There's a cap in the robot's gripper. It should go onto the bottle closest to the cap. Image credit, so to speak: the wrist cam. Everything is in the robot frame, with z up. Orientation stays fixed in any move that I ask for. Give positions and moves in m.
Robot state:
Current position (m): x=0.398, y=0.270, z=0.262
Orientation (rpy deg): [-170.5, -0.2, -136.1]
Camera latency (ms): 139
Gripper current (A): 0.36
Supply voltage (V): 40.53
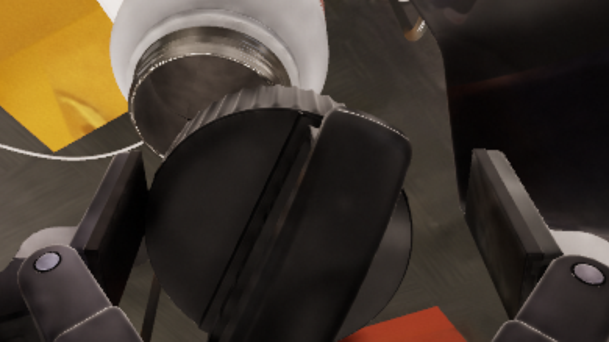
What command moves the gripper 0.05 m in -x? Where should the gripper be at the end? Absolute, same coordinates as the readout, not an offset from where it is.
x=0.348, y=0.270, z=0.262

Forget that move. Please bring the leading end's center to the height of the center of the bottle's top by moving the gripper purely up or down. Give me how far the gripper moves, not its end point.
x=0.000, y=0.000, z=-0.038

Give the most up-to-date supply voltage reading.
40.53 V
